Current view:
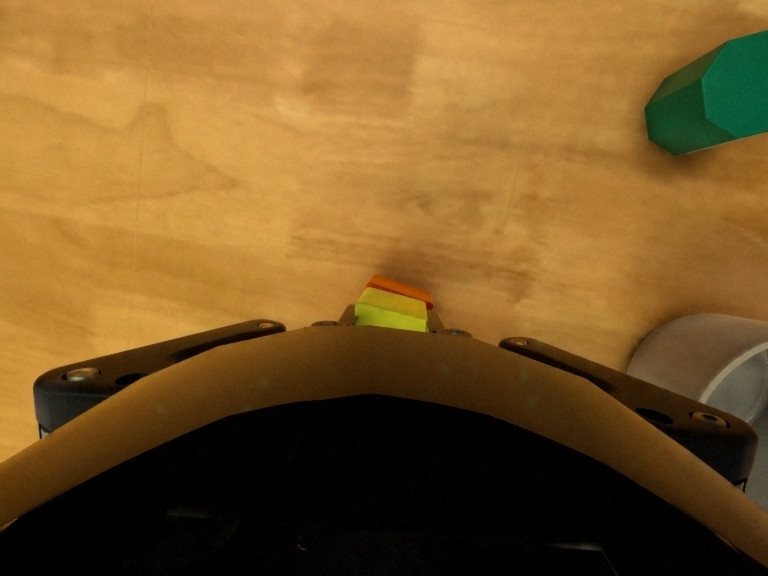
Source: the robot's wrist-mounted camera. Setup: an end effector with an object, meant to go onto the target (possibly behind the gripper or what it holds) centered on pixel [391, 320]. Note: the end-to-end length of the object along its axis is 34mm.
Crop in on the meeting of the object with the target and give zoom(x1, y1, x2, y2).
zoom(310, 240, 480, 410)
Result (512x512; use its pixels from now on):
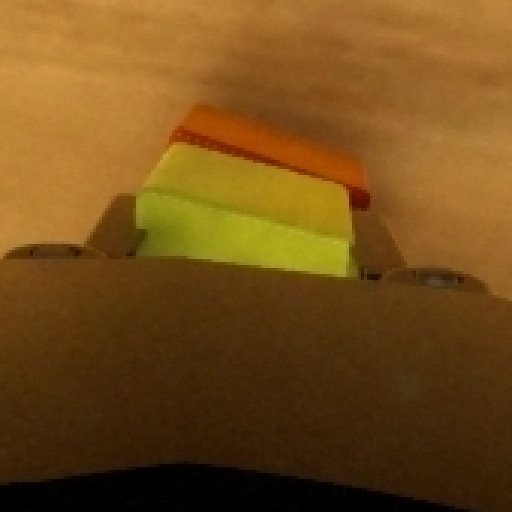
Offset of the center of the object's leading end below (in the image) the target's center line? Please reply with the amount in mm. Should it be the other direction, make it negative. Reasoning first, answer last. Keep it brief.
Leading end at (253, 251), target at (244, 243)
Gap along the axis ≈ 1.4 mm
Pushed straight on, it lands at (253, 249)
Its miss has a component of 5.0 px down in the image
Scale that way ≈ 6.24 px/mm
Offset = 5.0 / 6.24 = 0.8 mm
=> 0.8
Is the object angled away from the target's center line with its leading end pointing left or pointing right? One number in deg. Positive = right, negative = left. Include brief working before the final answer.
Leading end at (253, 251)
10 mm back along its center line: (250, 269)
If it were straight, that would be at (249, 268)
The difference has a component of 0.7 px right
At about 6.84 px/mm, that's 0.7 / 6.84 = 0.1 mm
Its rear end leans asin(0.1 / 10) = 1° that way, so its leading end points left
=> -1
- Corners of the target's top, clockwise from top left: (173, 124), (375, 194), (313, 361), (117, 292)
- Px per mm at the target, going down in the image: 6.2
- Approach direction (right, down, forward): [0.08, -0.16, 0.98]
